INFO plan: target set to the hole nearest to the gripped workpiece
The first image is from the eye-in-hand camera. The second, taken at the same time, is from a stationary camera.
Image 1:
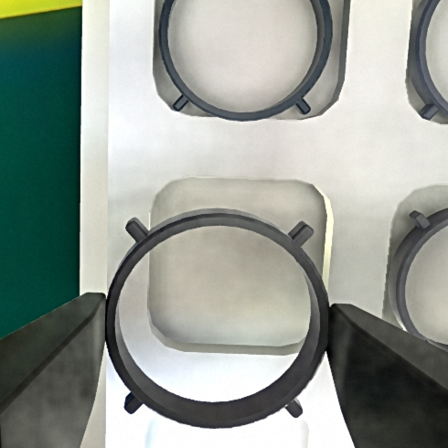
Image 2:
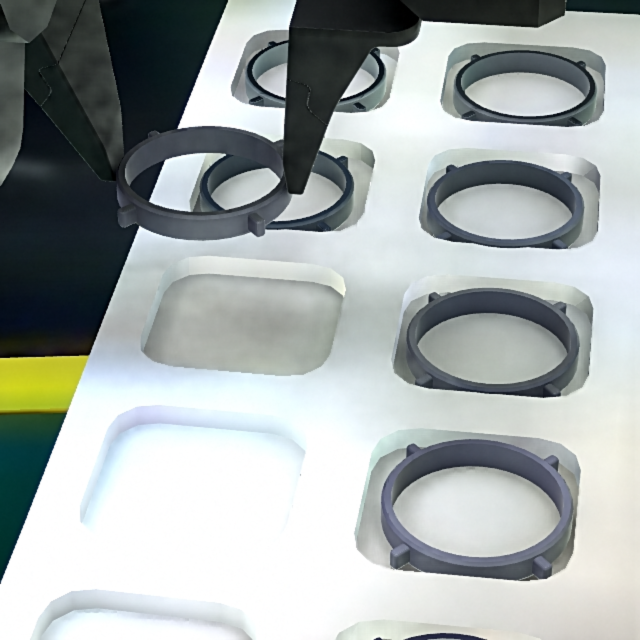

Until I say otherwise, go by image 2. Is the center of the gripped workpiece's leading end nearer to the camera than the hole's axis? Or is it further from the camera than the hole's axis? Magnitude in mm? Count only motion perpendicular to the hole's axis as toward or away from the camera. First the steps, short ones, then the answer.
Image 2: leading end at (205, 193), hole at (244, 313)
Image 1: leading end at (214, 312), hole at (238, 267)
Let g be the gap along the axis, d the offset away from image 2's camera, and s the offset to the right in image 2
s ≈ -9.1 mm
In image 2 it looks 32.1 mm out along the axis: 0.81 g + 0.58 d + 0.01 s = 32.1
In image 1 it looks 7.1 mm out along the axis: 0.31 g - 0.93 d + 0.19 s = 7.1
Solving: g = 37.6 mm, d = 3.0 mm
Answer: 3.0 mm further
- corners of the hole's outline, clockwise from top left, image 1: (149, 173), (337, 179), (322, 357), (144, 351)
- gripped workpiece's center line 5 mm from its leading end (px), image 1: (216, 321)
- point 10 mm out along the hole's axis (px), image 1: (242, 278)
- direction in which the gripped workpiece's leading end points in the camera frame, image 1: [0.00, -0.14, 0.99]
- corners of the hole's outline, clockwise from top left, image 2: (170, 252), (351, 267), (324, 380), (129, 363)
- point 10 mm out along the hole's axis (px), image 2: (243, 283)
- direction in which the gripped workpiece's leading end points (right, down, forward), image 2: [0.00, 0.81, 0.58]
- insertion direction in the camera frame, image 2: [0.01, 0.81, 0.59]
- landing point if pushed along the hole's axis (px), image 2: (210, 308)
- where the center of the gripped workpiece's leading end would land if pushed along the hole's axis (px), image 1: (205, 263)
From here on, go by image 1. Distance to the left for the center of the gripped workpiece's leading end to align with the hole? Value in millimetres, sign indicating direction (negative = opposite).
-8.7
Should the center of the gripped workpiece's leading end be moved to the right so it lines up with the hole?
yes
